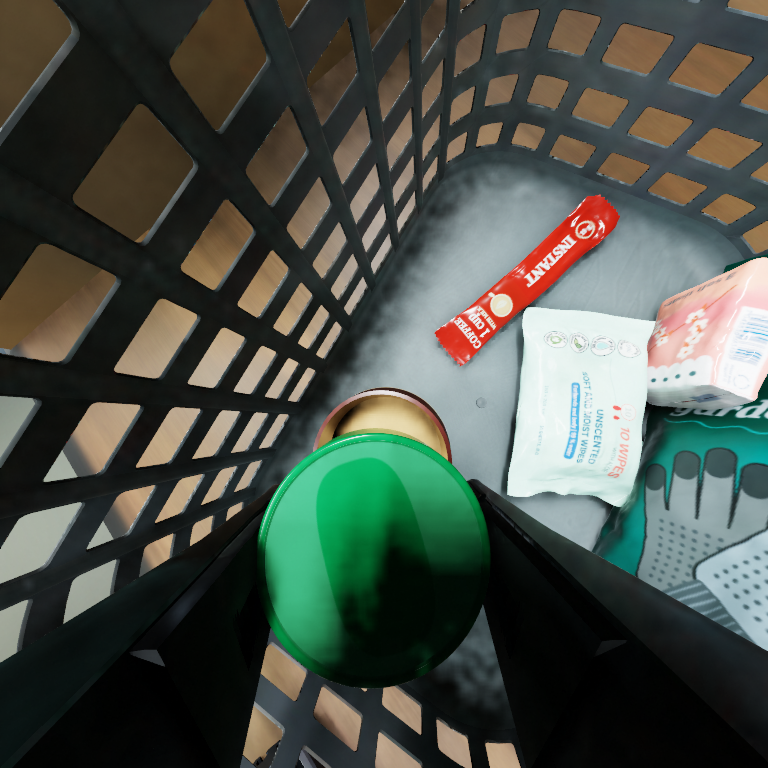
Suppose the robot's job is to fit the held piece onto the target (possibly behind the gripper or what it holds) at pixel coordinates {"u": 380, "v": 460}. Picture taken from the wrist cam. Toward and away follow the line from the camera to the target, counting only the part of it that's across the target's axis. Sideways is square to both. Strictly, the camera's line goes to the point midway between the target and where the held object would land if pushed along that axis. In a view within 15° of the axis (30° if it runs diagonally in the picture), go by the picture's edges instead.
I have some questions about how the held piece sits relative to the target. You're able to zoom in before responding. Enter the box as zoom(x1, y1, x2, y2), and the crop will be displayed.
zoom(180, 350, 590, 760)
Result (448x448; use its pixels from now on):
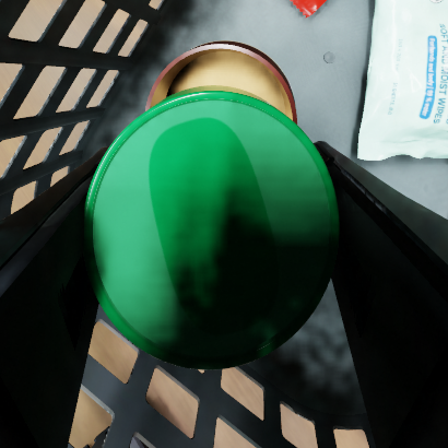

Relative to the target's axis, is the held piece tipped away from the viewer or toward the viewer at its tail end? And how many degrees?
3° toward

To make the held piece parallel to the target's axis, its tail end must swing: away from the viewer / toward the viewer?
away

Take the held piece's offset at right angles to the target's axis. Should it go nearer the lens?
Yes

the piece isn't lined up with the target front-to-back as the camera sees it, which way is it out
back, away from the camera

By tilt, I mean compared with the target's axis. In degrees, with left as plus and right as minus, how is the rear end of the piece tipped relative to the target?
-6°

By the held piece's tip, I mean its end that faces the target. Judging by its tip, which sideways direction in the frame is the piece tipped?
Left
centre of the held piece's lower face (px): [213, 187]
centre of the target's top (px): [218, 120]
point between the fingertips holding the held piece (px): [213, 159]
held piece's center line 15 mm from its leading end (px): [212, 211]
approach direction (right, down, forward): [0.09, 0.11, 0.99]
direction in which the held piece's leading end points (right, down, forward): [-0.03, 0.13, 0.99]
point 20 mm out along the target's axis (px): [212, 133]

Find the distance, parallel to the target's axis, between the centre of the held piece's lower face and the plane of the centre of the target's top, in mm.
Can't tell exactly from nearly end-on: roughly 7 to 19 mm. A look from the side would settle it.
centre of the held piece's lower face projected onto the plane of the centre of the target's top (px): [217, 174]
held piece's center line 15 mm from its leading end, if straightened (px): [206, 212]
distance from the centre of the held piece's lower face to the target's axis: 19.5 mm
